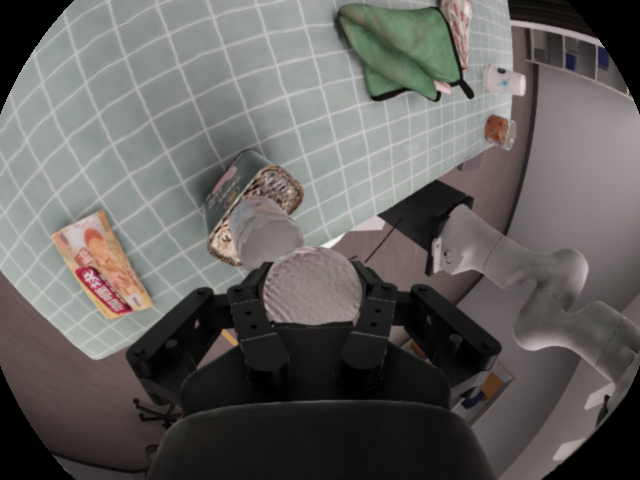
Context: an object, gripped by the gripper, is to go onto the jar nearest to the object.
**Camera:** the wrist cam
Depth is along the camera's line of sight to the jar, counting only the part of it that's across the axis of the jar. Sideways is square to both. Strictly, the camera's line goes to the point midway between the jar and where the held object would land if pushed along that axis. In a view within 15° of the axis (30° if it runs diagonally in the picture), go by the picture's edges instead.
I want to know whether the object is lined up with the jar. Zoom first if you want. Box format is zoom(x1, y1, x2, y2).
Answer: zoom(180, 140, 390, 350)
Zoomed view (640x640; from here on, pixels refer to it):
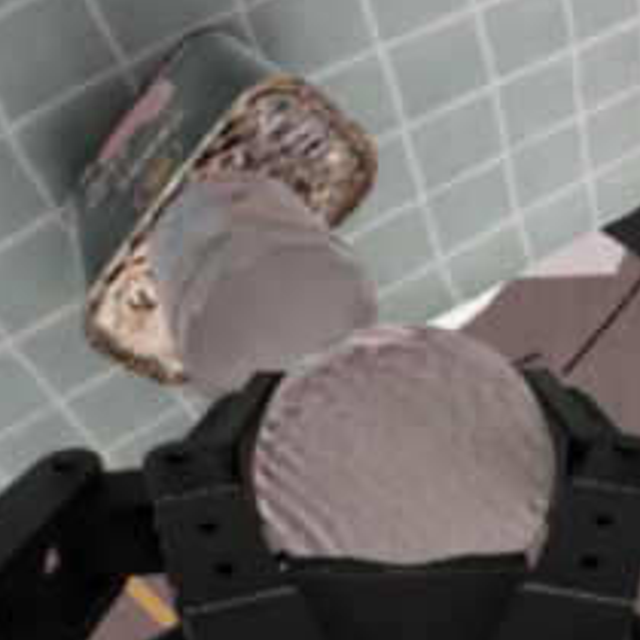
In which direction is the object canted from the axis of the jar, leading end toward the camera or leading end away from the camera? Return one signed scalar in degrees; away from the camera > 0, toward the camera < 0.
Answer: 26
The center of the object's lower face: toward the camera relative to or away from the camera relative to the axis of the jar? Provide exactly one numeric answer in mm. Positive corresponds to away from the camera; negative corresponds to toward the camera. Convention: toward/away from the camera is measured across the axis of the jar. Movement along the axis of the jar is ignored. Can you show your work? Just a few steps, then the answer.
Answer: Leading end at (403, 455), jar at (284, 337)
Gap along the axis ≈ 45.4 mm
Pushed straight on, it lands at (313, 328)
Its miss has a component of 9.2 px away from the camera
Scale that way ≈ 3.29 px/mm
Offset = 9.2 / 3.29 = 2.8 mm
Final answer: 2.8
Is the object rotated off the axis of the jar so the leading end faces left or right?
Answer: Right
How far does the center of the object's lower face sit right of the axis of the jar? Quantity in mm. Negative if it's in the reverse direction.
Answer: 6.8
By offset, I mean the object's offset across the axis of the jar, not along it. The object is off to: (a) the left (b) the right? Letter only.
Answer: b
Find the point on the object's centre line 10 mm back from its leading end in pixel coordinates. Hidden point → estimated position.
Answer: (404, 484)
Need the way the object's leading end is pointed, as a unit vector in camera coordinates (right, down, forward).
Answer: [-0.04, -0.33, 0.94]
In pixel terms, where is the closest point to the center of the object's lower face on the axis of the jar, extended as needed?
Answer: (368, 468)
